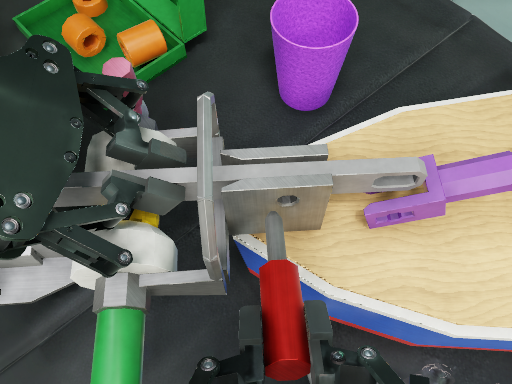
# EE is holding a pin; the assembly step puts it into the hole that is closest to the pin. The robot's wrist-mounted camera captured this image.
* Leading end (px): (272, 213)
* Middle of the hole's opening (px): (287, 200)
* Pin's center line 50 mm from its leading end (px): (281, 306)
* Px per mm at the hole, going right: 2.1
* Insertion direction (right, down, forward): [-0.05, -0.89, 0.46]
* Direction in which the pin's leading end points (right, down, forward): [-0.04, -0.69, 0.73]
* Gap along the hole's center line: 4.8 mm
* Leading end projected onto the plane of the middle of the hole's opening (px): (272, 204)
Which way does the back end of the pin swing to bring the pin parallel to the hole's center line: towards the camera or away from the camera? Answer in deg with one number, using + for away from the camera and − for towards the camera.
19
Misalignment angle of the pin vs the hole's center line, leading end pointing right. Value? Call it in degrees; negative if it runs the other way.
-1
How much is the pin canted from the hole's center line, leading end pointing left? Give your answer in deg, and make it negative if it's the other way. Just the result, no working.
1
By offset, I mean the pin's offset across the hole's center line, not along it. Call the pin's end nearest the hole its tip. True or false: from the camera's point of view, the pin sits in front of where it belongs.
False
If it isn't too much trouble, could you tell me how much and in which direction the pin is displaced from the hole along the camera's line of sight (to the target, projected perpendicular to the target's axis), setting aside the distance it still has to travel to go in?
2.6 mm away from the camera
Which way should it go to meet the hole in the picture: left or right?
Right
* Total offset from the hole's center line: 7.8 mm
